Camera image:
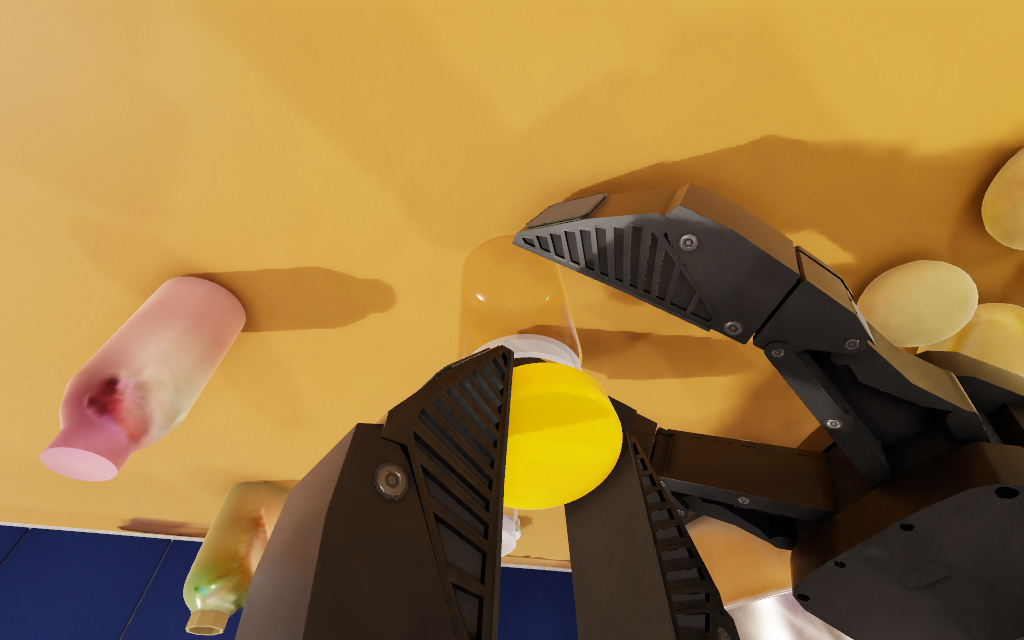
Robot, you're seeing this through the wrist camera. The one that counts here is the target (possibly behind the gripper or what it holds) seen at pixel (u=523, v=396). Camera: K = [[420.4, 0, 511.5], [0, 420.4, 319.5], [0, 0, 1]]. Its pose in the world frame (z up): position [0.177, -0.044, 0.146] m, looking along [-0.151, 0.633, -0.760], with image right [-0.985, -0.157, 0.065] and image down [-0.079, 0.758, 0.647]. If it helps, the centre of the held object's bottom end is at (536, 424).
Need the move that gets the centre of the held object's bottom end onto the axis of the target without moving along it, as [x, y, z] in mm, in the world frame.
[3.3, -1.3, 0.0]
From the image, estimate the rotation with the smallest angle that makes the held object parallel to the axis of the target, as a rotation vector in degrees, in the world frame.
[-14, 0, 0]
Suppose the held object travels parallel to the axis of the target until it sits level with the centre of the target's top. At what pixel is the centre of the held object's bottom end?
(532, 400)
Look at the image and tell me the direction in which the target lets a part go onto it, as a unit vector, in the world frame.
[0.00, 0.00, -1.00]
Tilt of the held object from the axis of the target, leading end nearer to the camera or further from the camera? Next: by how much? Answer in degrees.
further, 13°
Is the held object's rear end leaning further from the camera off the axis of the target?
no
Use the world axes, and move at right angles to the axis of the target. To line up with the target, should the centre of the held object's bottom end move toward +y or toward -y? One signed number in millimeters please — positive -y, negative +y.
+1.3
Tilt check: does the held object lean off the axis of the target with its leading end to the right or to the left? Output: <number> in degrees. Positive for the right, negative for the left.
-4
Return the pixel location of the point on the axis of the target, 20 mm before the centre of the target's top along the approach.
(529, 455)
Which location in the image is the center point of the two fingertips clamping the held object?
(539, 414)
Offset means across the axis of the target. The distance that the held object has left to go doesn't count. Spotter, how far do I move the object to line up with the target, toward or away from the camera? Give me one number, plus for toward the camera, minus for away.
+2.1 mm
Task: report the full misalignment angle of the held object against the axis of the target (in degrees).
14°
